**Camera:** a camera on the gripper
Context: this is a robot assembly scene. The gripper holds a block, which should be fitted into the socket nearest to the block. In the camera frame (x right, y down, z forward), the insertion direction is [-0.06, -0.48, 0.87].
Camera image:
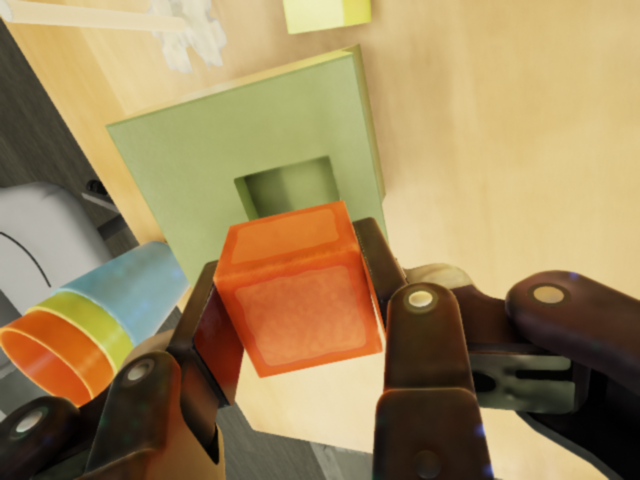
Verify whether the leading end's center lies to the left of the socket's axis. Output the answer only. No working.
no
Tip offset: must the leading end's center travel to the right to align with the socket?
no
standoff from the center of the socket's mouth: 34.2 mm
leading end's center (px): [301, 261]
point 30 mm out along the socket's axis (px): [294, 247]
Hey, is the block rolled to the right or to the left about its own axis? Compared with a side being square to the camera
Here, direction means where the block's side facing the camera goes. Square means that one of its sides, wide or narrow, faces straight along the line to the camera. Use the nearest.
left
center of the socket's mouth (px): [294, 210]
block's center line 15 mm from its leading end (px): [302, 288]
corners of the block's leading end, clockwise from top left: [228, 225], [343, 196], [365, 292], [265, 315]
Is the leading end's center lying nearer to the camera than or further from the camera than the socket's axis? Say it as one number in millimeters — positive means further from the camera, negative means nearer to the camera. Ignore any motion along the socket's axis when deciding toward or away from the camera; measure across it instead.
+2.9
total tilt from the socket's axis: 1 degree
